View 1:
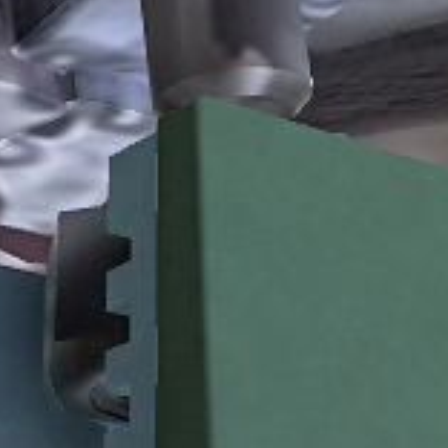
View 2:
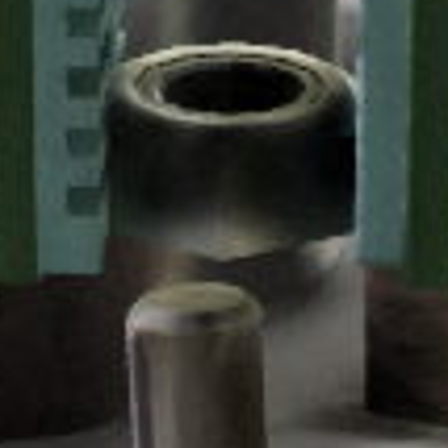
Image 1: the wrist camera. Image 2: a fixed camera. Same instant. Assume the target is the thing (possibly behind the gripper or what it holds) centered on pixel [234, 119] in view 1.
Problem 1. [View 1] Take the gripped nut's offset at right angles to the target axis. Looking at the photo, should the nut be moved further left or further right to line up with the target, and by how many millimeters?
Further right, 2.6 mm

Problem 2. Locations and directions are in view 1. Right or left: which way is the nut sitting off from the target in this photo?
left

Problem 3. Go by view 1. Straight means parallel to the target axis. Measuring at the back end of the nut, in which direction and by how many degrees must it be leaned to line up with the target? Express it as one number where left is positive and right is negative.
-7°

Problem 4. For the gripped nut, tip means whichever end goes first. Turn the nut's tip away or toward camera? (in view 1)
toward

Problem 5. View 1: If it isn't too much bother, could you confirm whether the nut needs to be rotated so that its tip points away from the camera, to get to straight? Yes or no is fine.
No

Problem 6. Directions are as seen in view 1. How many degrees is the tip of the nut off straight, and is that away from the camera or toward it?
2°, away from the camera

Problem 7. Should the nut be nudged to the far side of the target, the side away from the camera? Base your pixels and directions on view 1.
No
